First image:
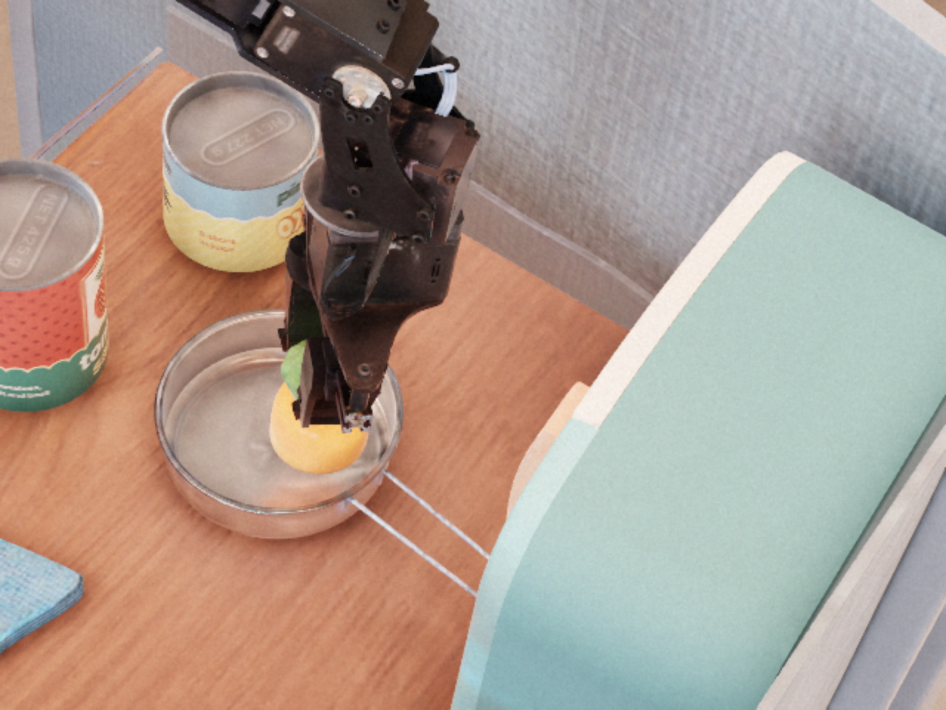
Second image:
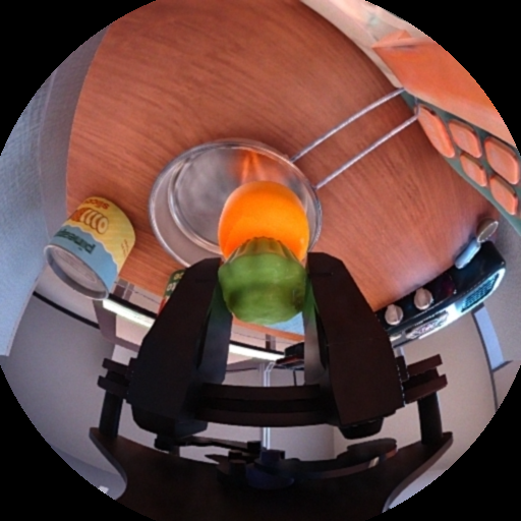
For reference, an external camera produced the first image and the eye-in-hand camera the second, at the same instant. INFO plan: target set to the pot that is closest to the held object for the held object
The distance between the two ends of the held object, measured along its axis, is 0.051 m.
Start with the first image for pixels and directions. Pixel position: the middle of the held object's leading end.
[318, 435]

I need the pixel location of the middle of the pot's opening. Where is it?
[279, 407]

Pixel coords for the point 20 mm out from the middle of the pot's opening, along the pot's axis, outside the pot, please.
[281, 377]

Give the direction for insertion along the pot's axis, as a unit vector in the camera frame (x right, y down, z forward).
[-0.10, 0.59, 0.80]

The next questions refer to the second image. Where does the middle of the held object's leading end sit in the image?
[264, 216]

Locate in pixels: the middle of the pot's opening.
[231, 231]

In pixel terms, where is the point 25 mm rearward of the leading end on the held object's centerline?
[263, 252]

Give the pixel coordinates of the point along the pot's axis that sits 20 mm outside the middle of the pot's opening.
[226, 258]

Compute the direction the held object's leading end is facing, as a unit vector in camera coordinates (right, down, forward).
[0.02, -0.72, 0.69]

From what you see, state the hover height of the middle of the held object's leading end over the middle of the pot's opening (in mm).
5.8

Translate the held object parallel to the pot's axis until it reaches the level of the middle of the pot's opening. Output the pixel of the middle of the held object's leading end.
[264, 209]

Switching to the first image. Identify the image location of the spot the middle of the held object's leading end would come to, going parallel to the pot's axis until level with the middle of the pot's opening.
[317, 443]

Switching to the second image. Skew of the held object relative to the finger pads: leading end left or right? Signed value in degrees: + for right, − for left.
0

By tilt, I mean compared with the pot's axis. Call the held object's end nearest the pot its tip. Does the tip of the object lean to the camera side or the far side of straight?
It leans to the far side, by 2°.

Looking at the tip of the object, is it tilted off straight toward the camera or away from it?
Away

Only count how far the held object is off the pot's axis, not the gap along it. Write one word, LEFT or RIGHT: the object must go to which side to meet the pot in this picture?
LEFT

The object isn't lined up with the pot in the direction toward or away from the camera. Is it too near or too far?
Too near

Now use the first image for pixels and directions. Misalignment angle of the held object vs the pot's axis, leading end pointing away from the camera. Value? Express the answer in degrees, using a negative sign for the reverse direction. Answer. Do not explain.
-1
